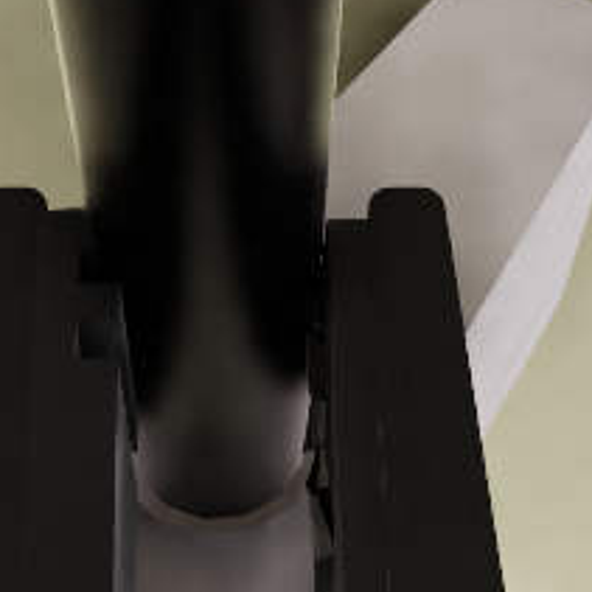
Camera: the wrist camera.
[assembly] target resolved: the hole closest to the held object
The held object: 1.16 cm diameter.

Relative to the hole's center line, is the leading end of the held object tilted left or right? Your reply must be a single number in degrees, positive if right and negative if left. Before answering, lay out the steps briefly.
Leading end at [217, 434]
30 mm back along its center line: [205, 186]
If it were straight, that would be at [216, 130]
The difference has a component of 10.5 px left
At about 20.97 px/mm, that's 10.5 / 20.97 = 0.5 mm
Its tail end leans asin(0.5 / 30) = 1° that way, so its leading end points right
Answer: 1

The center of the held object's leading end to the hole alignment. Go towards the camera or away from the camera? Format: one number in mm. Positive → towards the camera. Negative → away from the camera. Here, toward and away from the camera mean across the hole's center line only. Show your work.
Leading end at [217, 434], hole at [216, 439]
Gap along the axis ≈ 0.9 mm
Pushed straight in, it lands at [217, 441]
Its miss has a component of 1.9 px towards the camera
Scale that way ≈ 13.57 px/mm
Offset = 1.9 / 13.57 = 0.1 mm
Answer: -0.1

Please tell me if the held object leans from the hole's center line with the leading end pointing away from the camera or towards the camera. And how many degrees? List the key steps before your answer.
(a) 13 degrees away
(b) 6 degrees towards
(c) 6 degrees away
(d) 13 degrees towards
If it were straight, the held object would be seen about 29° from end-on
It's seen about 23° from end-on
Its tail end leans 29 - 23 = 6° towards the camera, so its leading end points away from the camera
Answer: c

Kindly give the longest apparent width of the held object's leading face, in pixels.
180

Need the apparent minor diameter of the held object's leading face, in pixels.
163

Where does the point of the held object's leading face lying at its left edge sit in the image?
[126, 435]

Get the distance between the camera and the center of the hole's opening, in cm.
10.5 cm

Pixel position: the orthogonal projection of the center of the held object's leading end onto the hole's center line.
[216, 432]

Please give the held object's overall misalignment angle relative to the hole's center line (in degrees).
6
